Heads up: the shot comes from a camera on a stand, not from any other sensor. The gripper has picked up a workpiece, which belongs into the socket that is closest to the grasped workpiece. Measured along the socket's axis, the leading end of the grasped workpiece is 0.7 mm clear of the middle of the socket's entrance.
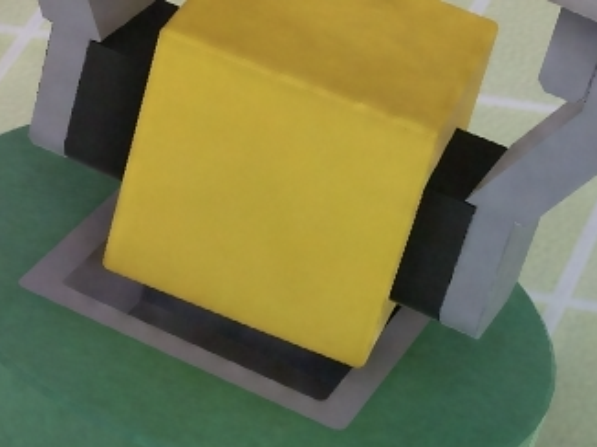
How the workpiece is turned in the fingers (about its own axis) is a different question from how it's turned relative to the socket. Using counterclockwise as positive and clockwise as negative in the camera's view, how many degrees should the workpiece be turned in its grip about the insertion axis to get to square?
-6°

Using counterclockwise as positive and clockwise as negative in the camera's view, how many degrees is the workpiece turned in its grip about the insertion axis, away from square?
+6°

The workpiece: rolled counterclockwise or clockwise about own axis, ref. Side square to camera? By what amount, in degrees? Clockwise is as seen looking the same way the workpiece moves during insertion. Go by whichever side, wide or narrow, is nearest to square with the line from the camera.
clockwise, 8 degrees

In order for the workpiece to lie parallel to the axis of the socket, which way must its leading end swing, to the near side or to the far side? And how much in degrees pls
0 degrees

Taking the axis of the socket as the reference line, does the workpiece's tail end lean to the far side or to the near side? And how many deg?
0 degrees

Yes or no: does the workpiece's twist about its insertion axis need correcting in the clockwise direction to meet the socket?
Yes

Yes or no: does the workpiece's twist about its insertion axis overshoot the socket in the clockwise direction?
No

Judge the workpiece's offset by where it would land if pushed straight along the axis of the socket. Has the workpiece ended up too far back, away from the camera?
Yes

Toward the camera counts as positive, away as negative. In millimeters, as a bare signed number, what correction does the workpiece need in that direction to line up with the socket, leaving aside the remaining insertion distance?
6.1
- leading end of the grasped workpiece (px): (270, 257)
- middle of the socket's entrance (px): (247, 281)
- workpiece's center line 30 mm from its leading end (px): (335, 49)
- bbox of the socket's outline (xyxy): [58, 171, 422, 404]
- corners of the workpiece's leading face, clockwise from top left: (187, 151), (429, 247), (361, 374), (98, 269)
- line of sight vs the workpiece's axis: 60 degrees
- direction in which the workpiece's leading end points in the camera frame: [-0.28, 0.79, 0.55]
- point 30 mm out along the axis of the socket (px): (312, 70)
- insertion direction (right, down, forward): [-0.28, 0.79, 0.54]
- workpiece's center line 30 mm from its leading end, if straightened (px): (335, 48)
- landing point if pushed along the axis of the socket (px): (269, 262)
